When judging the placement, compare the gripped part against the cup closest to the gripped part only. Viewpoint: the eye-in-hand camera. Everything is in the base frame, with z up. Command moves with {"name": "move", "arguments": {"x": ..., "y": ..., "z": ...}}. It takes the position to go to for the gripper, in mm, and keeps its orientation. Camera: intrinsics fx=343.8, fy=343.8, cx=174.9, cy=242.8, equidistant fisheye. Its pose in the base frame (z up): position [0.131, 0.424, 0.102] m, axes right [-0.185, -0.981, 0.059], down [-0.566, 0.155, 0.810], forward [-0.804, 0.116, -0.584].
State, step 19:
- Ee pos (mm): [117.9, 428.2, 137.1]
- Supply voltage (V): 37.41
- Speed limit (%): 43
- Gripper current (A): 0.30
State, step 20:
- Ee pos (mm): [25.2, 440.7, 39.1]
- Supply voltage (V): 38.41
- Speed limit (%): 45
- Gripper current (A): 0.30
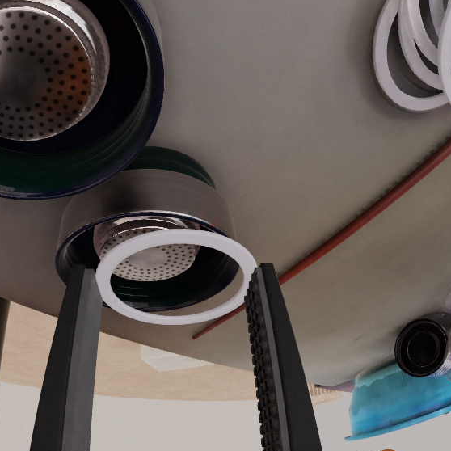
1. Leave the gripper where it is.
{"name": "move", "arguments": {"x": 25.2, "y": 440.7, "z": 39.1}}

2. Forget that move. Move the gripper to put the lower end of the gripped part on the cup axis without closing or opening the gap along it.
{"name": "move", "arguments": {"x": 27.7, "y": 450.9, "z": 39.1}}
